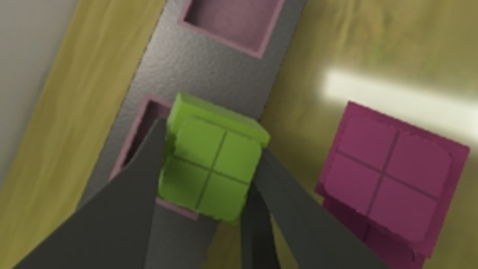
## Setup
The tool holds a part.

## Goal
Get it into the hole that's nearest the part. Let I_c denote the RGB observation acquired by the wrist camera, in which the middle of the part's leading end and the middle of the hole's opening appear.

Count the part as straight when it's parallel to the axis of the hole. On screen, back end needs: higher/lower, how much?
Higher, 6°

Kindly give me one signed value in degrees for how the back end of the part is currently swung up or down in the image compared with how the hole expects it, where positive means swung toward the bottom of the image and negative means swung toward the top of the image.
+6°

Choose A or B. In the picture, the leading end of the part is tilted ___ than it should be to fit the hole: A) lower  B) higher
B

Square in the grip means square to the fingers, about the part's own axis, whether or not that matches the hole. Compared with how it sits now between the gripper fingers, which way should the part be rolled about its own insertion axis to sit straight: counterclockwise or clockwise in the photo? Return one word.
counterclockwise

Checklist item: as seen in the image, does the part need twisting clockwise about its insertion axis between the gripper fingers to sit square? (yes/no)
No

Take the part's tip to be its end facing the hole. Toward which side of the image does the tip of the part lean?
Left

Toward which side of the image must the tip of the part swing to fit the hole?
Right

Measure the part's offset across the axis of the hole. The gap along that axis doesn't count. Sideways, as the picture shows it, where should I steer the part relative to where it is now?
Further left

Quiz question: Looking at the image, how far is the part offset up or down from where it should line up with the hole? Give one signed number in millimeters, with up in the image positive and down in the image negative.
+7.0 mm

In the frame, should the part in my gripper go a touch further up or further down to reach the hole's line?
down
